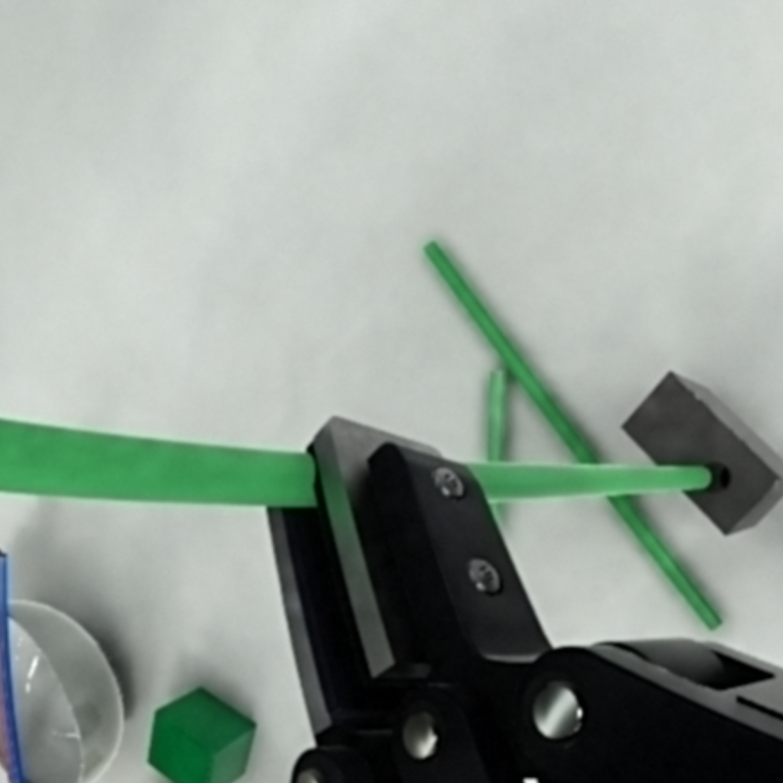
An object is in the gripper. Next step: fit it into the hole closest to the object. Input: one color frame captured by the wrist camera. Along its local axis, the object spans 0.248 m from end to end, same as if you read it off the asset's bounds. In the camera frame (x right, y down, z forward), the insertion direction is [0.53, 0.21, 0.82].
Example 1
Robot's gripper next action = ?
Shift the object 4 mm nearer to the camera. Then guide it straight in.

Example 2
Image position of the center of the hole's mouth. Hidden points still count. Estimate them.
[714, 477]

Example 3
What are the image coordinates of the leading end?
[700, 477]

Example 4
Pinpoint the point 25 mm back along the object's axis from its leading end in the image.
[678, 478]

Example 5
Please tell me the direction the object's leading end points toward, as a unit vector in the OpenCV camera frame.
[0.55, 0.20, 0.81]

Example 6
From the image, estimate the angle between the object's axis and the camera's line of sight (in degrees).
17 deg

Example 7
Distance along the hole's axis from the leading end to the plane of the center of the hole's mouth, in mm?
Can't tell exactly at this size: roughly 0 to 20 mm. A closer look would settle it.

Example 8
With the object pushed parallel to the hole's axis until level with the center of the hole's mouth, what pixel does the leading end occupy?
[703, 477]
